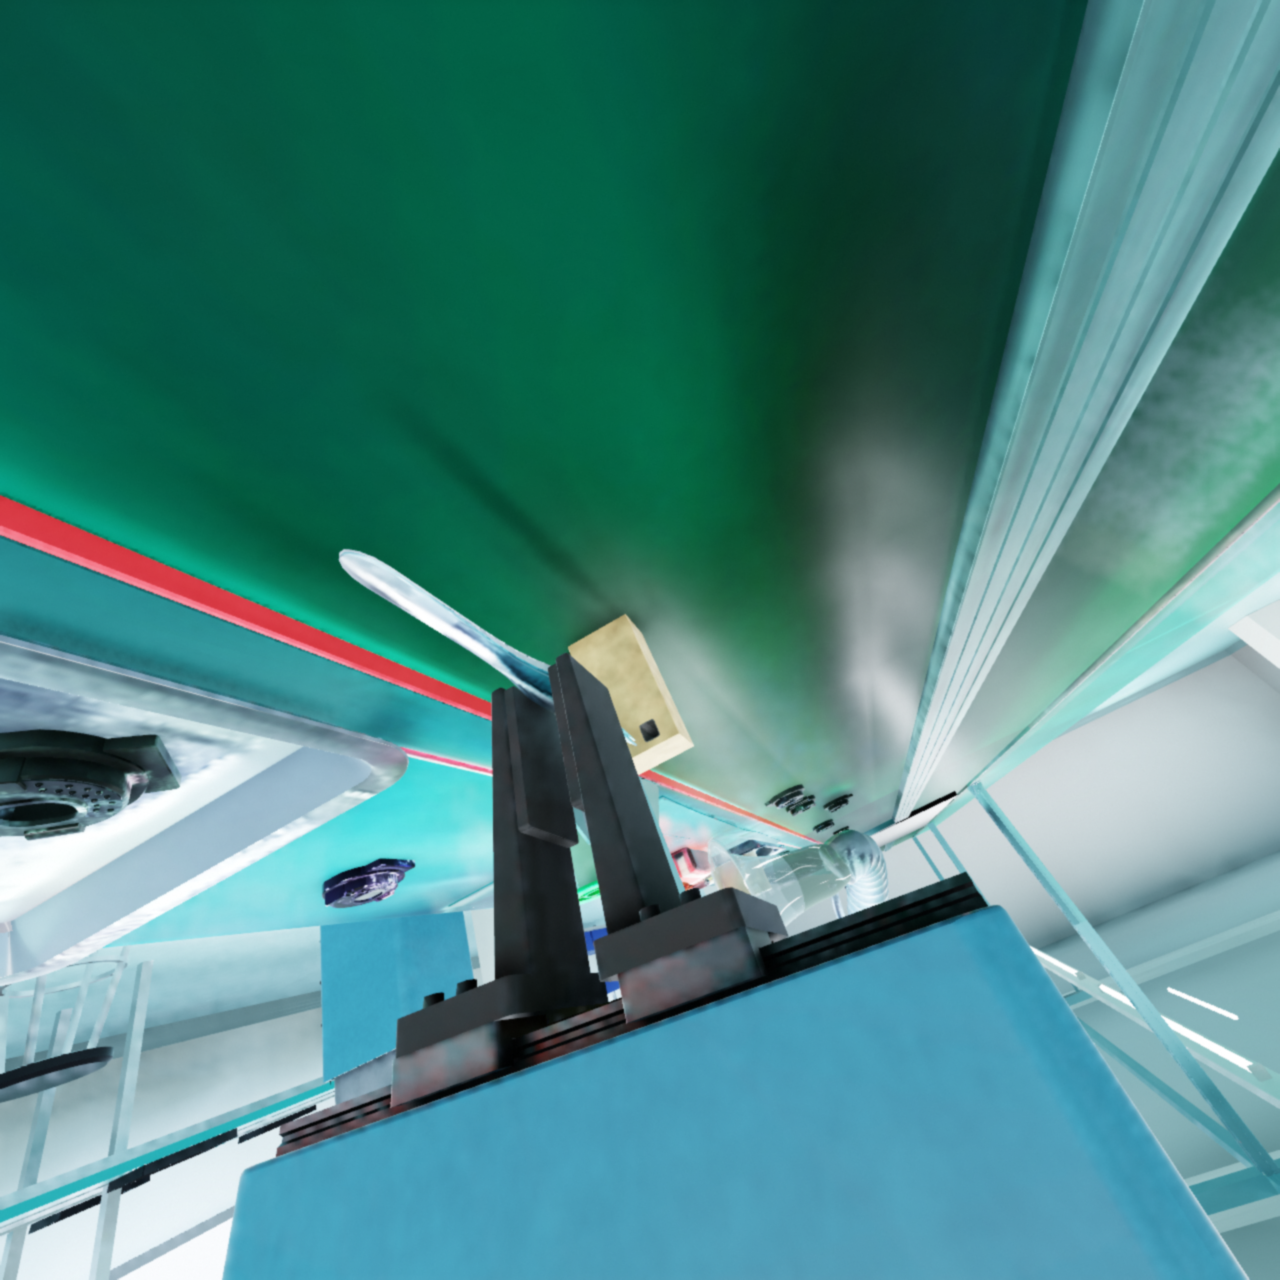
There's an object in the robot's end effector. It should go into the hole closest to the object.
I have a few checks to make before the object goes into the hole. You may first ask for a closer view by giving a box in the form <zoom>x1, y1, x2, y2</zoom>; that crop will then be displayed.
<zoom>590, 690, 690, 790</zoom>
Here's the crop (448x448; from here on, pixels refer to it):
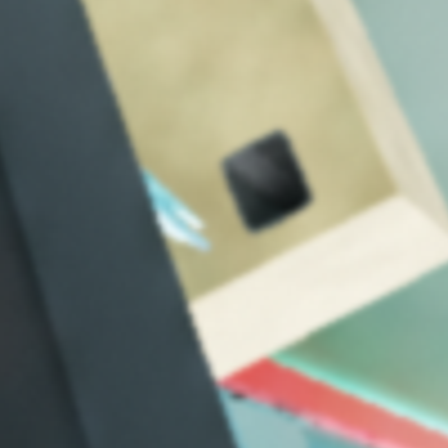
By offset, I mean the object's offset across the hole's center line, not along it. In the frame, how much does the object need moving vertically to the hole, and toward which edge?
4.7 mm, toward the top edge
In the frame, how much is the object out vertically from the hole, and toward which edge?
4.7 mm, toward the bottom edge
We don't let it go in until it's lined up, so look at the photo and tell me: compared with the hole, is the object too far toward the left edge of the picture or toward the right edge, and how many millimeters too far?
Toward the left edge, 5.3 mm
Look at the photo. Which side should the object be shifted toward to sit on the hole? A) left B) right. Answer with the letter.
B
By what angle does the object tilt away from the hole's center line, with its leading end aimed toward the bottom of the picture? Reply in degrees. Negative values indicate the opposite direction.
2.7
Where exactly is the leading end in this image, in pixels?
[203, 235]
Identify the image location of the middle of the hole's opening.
[266, 181]
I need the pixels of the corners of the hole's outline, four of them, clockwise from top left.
[222, 162], [281, 130], [311, 201], [251, 233]
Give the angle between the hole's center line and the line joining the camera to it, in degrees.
25.0°
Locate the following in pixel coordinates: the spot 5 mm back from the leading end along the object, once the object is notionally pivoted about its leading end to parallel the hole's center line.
[181, 221]
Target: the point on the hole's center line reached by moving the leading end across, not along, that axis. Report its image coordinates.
[259, 176]
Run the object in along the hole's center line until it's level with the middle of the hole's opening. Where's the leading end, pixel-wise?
[210, 239]
